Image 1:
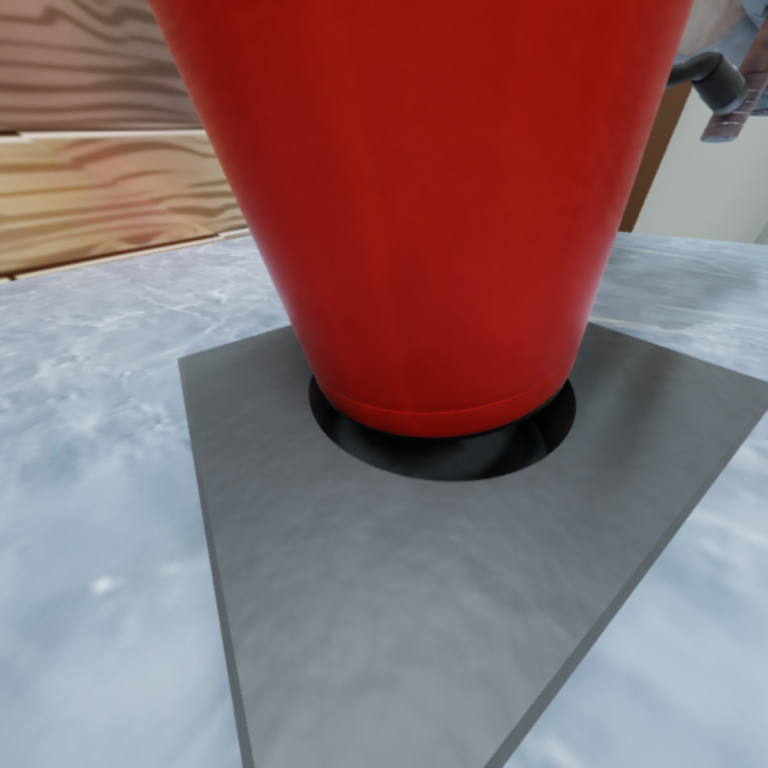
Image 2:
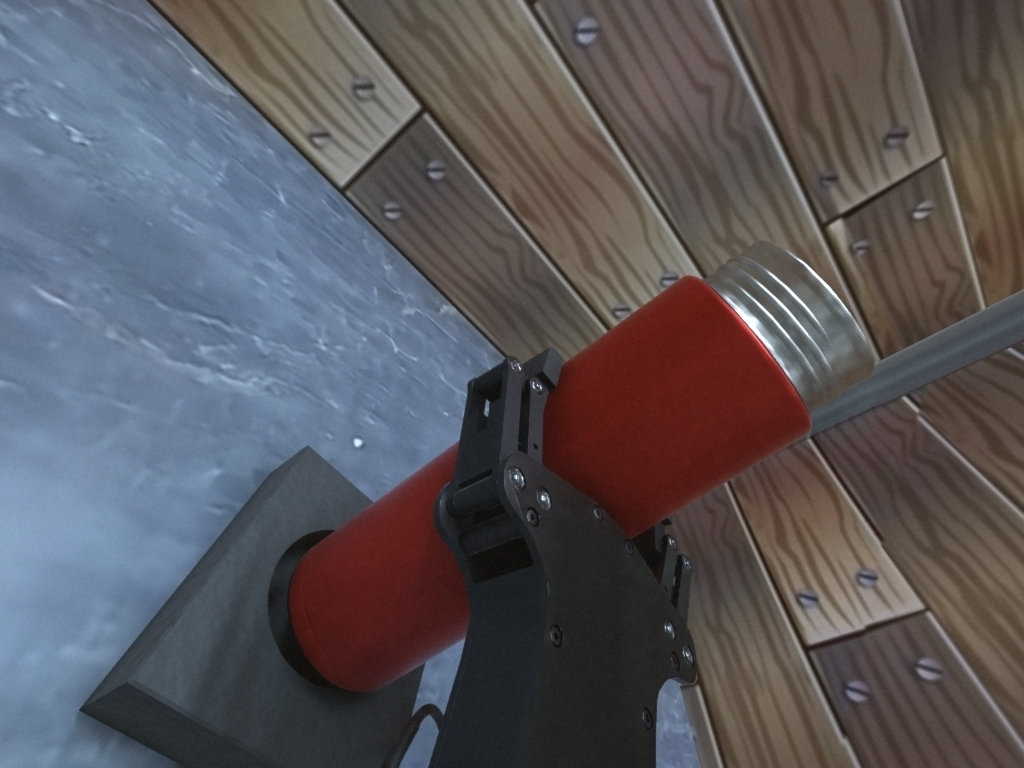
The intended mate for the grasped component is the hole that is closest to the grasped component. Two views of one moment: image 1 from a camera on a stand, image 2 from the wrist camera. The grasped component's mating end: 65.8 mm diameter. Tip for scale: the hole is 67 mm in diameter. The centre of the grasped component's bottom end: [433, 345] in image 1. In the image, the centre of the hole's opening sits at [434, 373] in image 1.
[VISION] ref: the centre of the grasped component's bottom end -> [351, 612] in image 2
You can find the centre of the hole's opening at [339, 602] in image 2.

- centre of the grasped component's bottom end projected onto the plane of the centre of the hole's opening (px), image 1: [433, 360]
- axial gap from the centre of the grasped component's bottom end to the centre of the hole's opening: 4.9 mm
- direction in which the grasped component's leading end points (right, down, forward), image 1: [0.17, 0.73, 0.66]
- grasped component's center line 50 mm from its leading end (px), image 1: [415, 96]
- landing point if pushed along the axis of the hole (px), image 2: [343, 616]
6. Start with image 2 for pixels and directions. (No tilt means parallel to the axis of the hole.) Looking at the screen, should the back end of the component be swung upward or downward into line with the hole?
downward
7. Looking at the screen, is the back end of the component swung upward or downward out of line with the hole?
upward
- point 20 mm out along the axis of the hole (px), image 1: [438, 301]
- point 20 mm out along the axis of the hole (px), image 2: [369, 586]
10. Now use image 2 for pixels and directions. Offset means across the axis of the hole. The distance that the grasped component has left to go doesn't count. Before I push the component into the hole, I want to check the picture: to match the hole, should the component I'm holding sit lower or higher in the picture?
higher
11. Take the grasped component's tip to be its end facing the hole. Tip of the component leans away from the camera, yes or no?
No
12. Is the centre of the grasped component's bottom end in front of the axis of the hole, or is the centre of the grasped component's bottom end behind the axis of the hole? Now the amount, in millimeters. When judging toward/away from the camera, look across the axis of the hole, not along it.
in front, 0.2 mm
